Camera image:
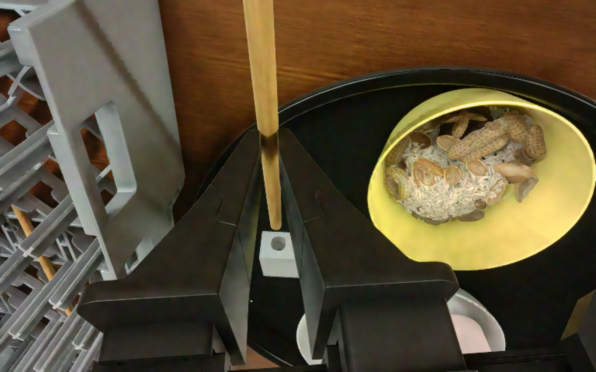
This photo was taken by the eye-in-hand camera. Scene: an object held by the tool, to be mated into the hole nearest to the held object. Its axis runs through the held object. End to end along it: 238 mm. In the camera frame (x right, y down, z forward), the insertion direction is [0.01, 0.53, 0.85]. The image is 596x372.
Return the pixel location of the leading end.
(276, 225)
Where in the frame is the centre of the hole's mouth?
(278, 243)
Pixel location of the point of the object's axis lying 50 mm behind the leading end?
(274, 200)
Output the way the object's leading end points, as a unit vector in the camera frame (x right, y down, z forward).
[-0.03, 0.36, 0.93]
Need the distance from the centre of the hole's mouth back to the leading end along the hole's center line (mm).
23.3 mm
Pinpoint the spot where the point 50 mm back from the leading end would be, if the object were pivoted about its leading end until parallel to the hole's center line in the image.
(270, 185)
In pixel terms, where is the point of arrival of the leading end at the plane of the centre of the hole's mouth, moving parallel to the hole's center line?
(277, 240)
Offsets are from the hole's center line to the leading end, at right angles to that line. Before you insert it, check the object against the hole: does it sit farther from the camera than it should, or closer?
Farther
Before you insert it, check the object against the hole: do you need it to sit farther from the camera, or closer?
Closer
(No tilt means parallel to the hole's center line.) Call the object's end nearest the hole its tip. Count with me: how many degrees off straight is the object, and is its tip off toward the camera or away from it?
11 degrees, away from the camera.
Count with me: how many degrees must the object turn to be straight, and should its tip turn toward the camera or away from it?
11 degrees, toward the camera.
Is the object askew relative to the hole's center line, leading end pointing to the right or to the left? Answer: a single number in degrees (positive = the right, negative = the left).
-1
